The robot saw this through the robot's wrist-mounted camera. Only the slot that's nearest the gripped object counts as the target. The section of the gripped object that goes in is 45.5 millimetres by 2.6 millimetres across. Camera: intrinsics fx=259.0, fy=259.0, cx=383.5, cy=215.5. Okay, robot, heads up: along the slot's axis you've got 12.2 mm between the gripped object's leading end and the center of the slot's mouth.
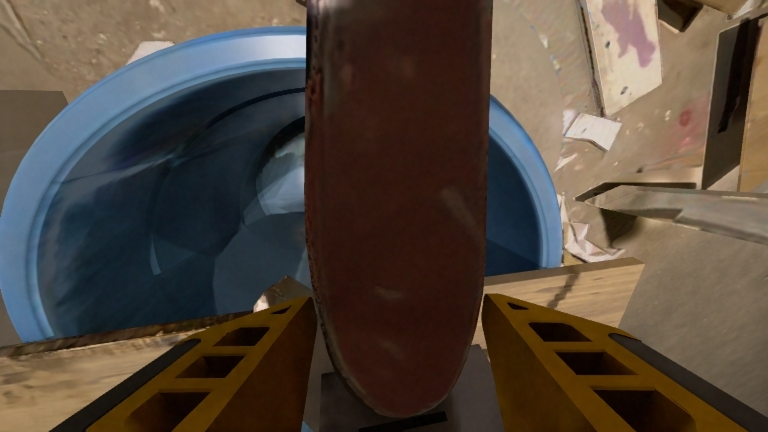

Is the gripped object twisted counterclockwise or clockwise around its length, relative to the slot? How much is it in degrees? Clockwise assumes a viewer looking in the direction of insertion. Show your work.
Across its leading end, its midline runs from [384, 414] to [410, 414]
Matched to the slot, that would run from [384, 417] to [410, 411]
So it's rolled about 12° clockwise
Answer: clockwise, 12°

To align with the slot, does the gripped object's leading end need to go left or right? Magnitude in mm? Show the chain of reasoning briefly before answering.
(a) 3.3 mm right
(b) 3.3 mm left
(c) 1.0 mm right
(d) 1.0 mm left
Leading end at [397, 414], slot at [403, 424]
Gap along the axis ≈ 12.2 mm
Pushed straight in, it lands at [397, 428]
Its miss has a component of 6.3 px left
Scale that way ≈ 1.93 px/mm
Offset = 6.3 / 1.93 = 3.3 mm
Answer: a

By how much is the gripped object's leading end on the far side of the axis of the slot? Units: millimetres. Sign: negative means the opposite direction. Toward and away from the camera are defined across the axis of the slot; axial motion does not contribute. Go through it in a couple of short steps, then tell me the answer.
Leading end at [397, 414], slot at [403, 424]
Gap along the axis ≈ 12.2 mm
Pushed straight in, it lands at [397, 428]
Its miss has a component of 4.1 px towards the camera
Scale that way ≈ 2.22 px/mm
Offset = 4.1 / 2.22 = 1.8 mm
Answer: -1.8

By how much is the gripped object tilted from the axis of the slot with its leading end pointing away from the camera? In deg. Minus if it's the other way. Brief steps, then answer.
If it were straight, the gripped object would be seen about 28° from end-on
It's seen about 24° from end-on
Its back end leans 28 - 24 = 4° towards the camera, so its leading end points away from the camera
Answer: 4

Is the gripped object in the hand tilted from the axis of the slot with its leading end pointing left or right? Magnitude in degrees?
0°
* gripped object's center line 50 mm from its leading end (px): [397, 352]
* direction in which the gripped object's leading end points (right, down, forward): [0.02, 0.88, 0.48]
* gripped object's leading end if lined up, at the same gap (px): [403, 411]
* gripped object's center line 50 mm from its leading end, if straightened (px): [398, 344]
